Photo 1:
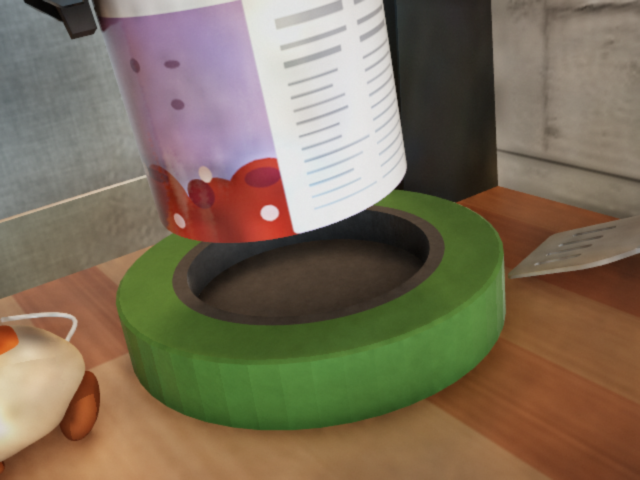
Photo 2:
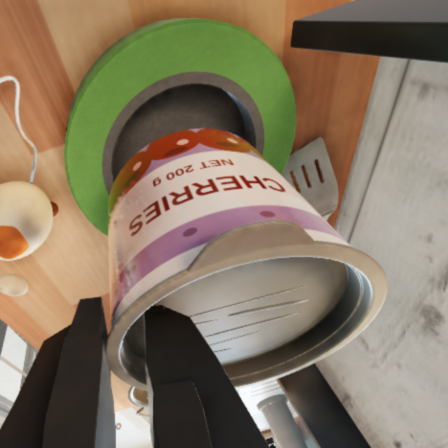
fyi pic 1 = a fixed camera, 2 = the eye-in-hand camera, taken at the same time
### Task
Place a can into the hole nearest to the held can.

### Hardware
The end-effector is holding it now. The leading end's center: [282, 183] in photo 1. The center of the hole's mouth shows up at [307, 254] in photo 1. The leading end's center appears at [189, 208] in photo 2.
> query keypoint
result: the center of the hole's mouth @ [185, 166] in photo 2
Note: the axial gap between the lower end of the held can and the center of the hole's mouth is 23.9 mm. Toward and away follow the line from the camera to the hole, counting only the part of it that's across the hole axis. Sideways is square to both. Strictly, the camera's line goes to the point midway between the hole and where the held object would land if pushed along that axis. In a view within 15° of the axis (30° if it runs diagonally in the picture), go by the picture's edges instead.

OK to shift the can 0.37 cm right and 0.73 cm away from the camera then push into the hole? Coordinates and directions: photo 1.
No. Swing the can's back end 4° right and 3° away from the camera, pivoting on its leading end. Then make that move, and push it straight in.
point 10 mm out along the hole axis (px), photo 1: [302, 221]
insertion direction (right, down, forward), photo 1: [0.13, 0.91, 0.40]
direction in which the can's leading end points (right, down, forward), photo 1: [0.19, 0.88, 0.44]
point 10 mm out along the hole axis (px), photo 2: [192, 176]
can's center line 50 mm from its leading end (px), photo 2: [235, 326]
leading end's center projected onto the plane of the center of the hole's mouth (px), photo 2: [173, 179]
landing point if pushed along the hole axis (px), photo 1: [295, 268]
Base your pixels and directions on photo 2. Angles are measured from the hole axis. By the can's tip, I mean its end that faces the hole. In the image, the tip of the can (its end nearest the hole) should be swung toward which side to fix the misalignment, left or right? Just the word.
left
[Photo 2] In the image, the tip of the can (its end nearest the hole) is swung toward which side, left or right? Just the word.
right
